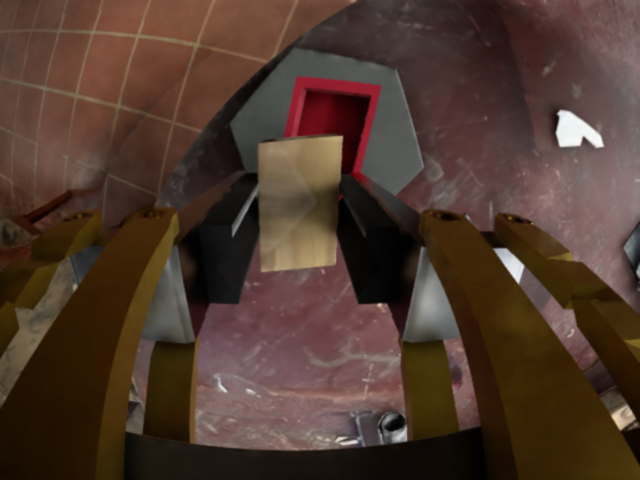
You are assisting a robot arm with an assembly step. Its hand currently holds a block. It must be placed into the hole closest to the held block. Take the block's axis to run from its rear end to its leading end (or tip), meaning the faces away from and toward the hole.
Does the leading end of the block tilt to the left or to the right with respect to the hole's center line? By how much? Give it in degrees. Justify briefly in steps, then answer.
Leading end at (298, 191)
20 mm back along its center line: (298, 202)
If it were straight, that would be at (289, 201)
The difference has a component of 8.8 px to the right
At about 2.5 px/mm, that's 8.8 / 2.5 = 3.5 mm
Its rear end leans asin(3.5 / 20) = 10° that way, so its leading end points to the left
So: 10 degrees left
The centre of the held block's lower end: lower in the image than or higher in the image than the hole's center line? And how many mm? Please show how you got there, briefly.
Leading end at (298, 191), hole at (324, 141)
Gap along the axis ≈ 26.2 mm
Pushed straight in, it lands at (307, 180)
Its miss has a component of 39.2 px toward the bottom of the picture
Scale that way ≈ 1.87 px/mm
Offset = 39.2 / 1.87 = 21.0 mm
So: 21.0 mm lower
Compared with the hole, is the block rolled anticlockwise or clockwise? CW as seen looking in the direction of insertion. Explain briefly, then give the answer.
Across its leading end, its midline runs from (265, 190) to (331, 191)
Matched to the hole, that would run from (266, 185) to (330, 197)
So it's rolled about 10° anticlockwise
So: Anticlockwise
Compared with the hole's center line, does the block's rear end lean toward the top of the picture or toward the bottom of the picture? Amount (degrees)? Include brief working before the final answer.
Leading end at (298, 191)
20 mm back along its center line: (298, 202)
If it were straight, that would be at (289, 201)
The difference has a component of 0.1 px toward the bottom of the picture
At about 2.46 px/mm, that's 0.1 / 2.46 = 0.0 mm
Its rear end leans asin(0.0 / 20) = 0° that way
So: 0 degrees
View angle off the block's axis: 12 degrees
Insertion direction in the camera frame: [0.11, -0.36, 0.93]
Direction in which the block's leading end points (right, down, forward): [-0.07, -0.36, 0.93]
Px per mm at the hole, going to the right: 1.9
